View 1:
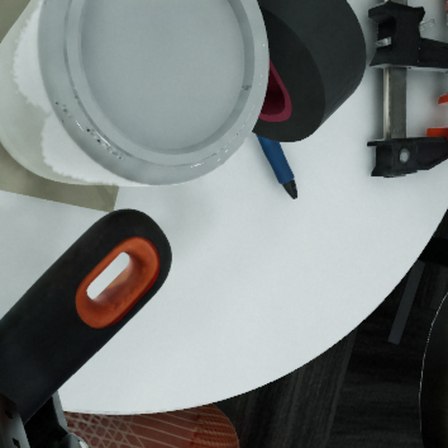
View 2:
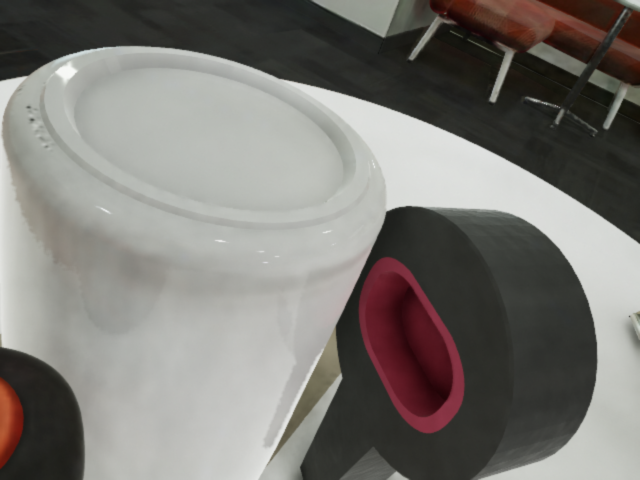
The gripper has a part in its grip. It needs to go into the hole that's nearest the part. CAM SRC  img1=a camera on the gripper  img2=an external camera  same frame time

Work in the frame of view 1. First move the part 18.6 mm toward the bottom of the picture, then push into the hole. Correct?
Not yet. That move goes the wrong way. Tilt the part's tail end 4° to the near side, pivoting on its leading end. Shift the part 18.6 mm toward the top of the picture. Then slide it straight in.
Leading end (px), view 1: (157, 225)
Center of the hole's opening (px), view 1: (252, 78)
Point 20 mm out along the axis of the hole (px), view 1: (222, 105)
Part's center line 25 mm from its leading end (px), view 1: (112, 268)
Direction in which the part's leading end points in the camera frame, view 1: [0.73, -0.66, 0.17]
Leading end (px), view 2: (84, 441)
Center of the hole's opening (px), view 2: (403, 341)
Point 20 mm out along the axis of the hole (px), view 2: (338, 349)
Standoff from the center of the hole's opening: 78.9 mm
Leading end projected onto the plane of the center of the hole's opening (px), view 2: (448, 380)
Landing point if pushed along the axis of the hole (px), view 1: (281, 108)
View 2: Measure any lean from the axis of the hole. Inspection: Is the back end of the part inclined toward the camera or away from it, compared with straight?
The back end is inclined 3° away from the camera.
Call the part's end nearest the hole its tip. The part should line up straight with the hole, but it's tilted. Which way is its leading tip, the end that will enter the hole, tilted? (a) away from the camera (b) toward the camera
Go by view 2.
b
